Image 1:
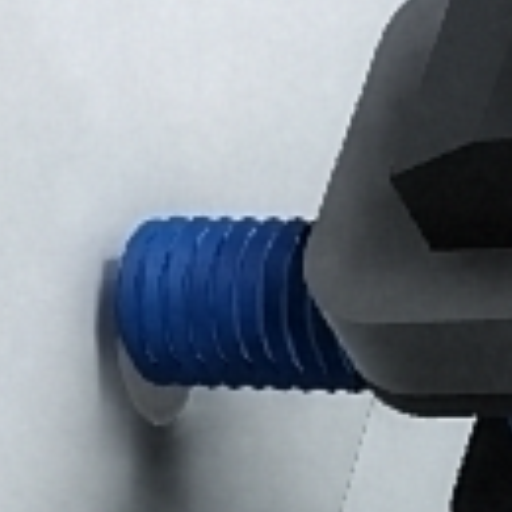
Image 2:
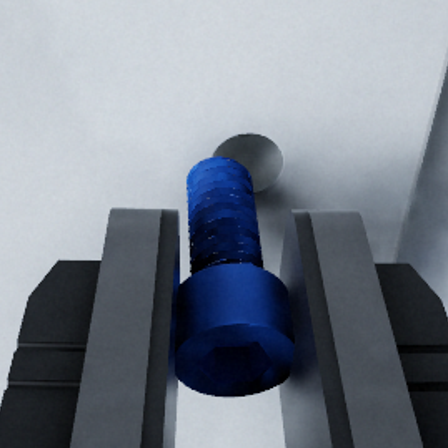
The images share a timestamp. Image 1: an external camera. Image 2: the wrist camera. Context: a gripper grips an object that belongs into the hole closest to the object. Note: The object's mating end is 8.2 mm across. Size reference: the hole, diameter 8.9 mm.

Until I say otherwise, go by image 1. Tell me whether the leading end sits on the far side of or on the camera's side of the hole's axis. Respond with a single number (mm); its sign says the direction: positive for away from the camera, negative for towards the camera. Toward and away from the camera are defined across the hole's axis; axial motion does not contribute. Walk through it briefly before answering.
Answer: Image 1: leading end at (157, 300), hole at (159, 330)
Image 2: leading end at (219, 180), hole at (247, 165)
Let g be the gap along the axis, d the offset away from image 1's camera, and s the offset downward in image 1
s ≈ -1.4 mm
In image 1 it looks -0.1 mm out along the axis: 0.9 g + 0.44 d = -0.1
In image 2 it looks -3.8 mm across the axis (right is positive): 0.86 d + 0.51 s = -3.8
Solving: g = 1.6 mm, d = -3.6 mm
Answer: -3.6
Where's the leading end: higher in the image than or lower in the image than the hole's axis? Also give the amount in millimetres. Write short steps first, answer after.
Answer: Leading end at (157, 300), hole at (159, 330)
Gap along the axis ≈ 1.7 mm
Pushed straight in, it lands at (126, 302)
Its miss has a component of 29.8 px up in the image
Scale that way ≈ 20.55 px/mm
Offset = 29.8 / 20.55 = 1.5 mm
Answer: 1.5 mm higher
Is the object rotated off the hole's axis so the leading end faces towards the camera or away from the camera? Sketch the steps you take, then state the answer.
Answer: Leading end at (157, 300)
10 mm back along its center line: (342, 305)
If it were straight, that would be at (346, 291)
The difference has a component of 3.9 px towards the camera
At about 8.6 px/mm, that's 3.9 / 8.6 = 0.5 mm
Its rear end leans asin(0.5 / 10) = 3° that way, so its leading end points away from the camera
Answer: away
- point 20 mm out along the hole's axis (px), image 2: (262, 271)
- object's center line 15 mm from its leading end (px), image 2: (226, 267)
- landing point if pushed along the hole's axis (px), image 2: (218, 173)
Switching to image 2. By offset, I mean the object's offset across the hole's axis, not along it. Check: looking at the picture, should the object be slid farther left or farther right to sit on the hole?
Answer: Farther right
